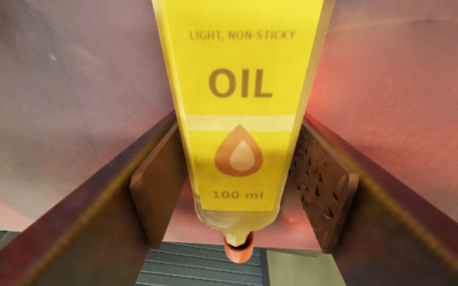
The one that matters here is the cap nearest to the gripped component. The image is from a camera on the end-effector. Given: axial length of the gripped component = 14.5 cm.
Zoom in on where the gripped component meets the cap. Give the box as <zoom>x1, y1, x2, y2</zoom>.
<zoom>180, 170, 280, 270</zoom>
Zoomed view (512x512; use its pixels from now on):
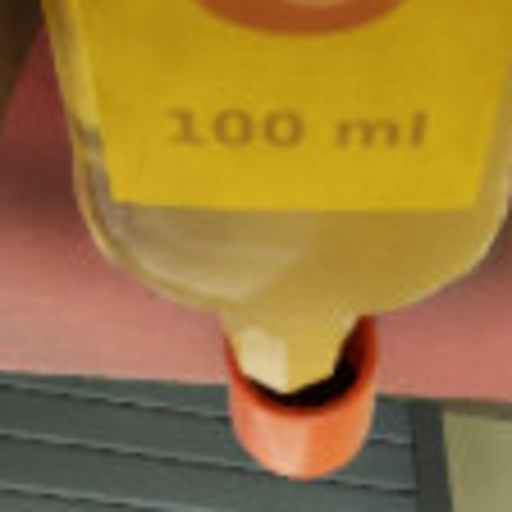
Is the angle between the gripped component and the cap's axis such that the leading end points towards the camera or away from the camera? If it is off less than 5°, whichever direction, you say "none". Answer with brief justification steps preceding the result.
Leading end at [286, 329]
50 mm back along its center line: [292, 88]
If it were straight, that would be at [284, 85]
The difference has a component of 3.1 px towards the camera
At about 8.2 px/mm, that's 3.1 / 8.2 = 0.4 mm
Its rear end leans asin(0.4 / 50) = 0° that way
=> none
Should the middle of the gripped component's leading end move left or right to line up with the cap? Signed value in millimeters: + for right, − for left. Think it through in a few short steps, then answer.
Leading end at [286, 329], cap at [301, 339]
Gap along the axis ≈ 2.7 mm
Pushed straight in, it lands at [286, 339]
Its miss has a component of 15.3 px left
Scale that way ≈ 7.58 px/mm
Offset = 15.3 / 7.58 = 2.0 mm
=> +2.0
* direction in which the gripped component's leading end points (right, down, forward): [0.01, 0.77, 0.63]
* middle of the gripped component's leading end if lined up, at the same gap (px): [301, 329]
